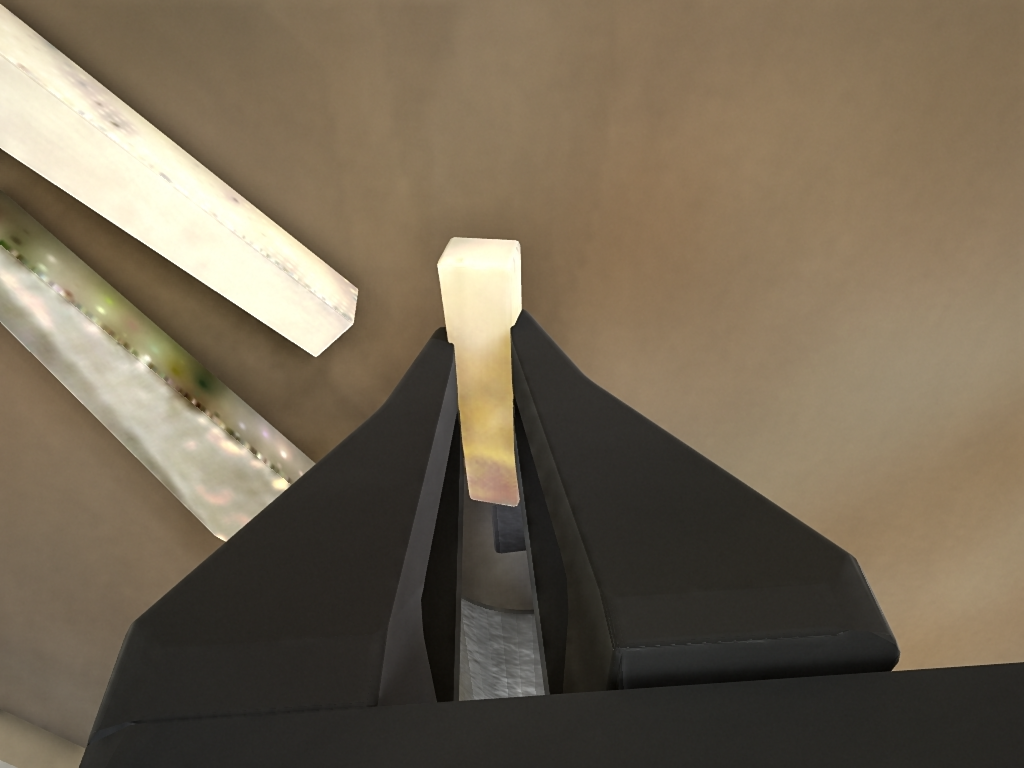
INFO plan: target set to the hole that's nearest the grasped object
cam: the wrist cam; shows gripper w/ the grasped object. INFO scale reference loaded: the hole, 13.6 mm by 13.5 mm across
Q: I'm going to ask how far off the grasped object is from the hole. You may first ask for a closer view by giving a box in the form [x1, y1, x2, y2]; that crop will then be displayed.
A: [290, 200, 680, 590]
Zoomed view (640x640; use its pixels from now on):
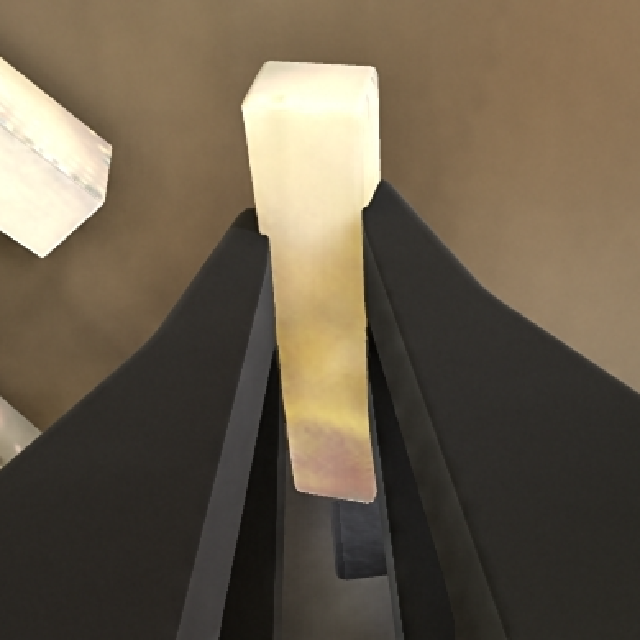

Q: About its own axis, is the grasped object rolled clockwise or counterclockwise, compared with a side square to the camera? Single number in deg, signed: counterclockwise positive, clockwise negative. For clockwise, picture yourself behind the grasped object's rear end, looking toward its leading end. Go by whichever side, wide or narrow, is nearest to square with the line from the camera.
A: -12

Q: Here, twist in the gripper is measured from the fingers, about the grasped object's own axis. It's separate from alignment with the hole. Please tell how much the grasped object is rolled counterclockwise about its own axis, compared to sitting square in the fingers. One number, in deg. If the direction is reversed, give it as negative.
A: -11

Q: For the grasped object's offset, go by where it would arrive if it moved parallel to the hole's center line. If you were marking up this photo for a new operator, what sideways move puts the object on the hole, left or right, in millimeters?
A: Right, 5 mm

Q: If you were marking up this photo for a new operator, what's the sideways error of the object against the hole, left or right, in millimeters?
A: Left, 5 mm

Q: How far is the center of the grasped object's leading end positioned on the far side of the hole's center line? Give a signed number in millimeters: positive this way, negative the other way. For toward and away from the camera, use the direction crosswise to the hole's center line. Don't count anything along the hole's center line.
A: -3

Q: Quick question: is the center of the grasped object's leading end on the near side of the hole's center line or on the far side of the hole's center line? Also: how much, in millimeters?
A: near side, 3 mm

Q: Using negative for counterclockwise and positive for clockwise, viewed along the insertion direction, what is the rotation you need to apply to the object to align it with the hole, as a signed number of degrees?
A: -13°

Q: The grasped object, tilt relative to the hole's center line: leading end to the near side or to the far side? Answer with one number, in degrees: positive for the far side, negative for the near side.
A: -1

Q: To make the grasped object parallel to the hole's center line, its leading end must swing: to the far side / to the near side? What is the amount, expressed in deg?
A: far side, 1 degree

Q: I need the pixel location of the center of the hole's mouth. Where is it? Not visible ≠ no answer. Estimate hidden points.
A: (388, 532)

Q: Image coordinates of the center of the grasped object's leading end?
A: (342, 474)

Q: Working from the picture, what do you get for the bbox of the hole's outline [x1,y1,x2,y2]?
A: [329, 488, 452, 580]

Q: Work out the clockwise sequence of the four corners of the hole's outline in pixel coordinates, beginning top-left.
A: (329, 499), (436, 488), (452, 569), (336, 580)

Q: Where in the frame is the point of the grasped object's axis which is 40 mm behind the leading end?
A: (319, 150)

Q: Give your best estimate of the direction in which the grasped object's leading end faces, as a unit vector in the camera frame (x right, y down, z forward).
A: [0.04, 0.84, 0.55]

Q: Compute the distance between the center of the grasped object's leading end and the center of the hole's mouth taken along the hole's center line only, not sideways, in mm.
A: 13 mm

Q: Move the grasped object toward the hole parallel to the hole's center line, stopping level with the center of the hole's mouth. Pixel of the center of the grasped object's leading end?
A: (349, 554)
